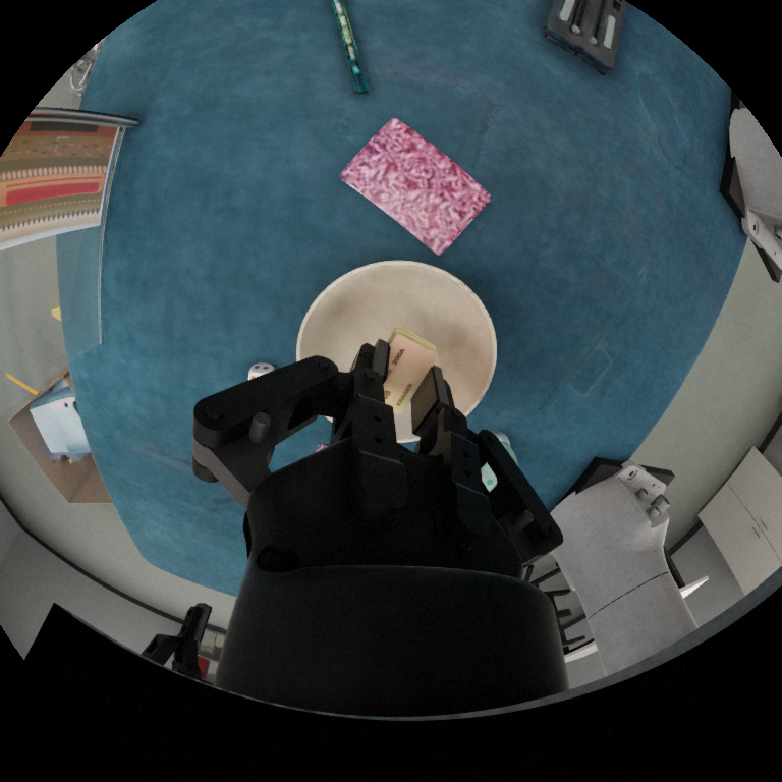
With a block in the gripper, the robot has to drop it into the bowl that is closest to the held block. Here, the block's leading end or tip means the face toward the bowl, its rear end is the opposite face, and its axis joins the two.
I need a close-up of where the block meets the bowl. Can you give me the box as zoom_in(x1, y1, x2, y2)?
zoom_in(220, 190, 560, 530)
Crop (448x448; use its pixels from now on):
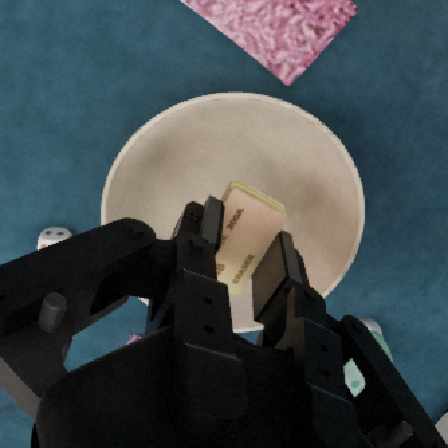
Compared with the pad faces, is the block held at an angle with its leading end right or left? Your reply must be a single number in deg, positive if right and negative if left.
1
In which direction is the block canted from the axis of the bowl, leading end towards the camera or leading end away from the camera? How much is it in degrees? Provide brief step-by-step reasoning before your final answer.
Leading end at (235, 232)
10 mm back along its center line: (236, 243)
If it were straight, that would be at (237, 243)
The difference has a component of 0.8 px towards the camera
At about 2.2 px/mm, that's 0.8 / 2.2 = 0.4 mm
Its rear end leans asin(0.4 / 10) = 2° that way, so its leading end points away from the camera
=> Away, 2°
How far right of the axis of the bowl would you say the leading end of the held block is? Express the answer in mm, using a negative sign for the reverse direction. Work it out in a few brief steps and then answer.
Leading end at (235, 232), bowl at (234, 229)
Gap along the axis ≈ 2.4 mm
Pushed straight in, it lands at (235, 230)
Its miss has a component of 1.2 px right
Scale that way ≈ 2.34 px/mm
Offset = 1.2 / 2.34 = 0.5 mm
=> 0.5
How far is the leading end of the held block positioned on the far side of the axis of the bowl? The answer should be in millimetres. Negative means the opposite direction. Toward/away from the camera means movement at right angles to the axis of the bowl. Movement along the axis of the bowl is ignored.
0.4
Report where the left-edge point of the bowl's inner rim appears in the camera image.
(109, 243)
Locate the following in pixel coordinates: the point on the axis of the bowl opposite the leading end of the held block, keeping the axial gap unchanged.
(234, 231)
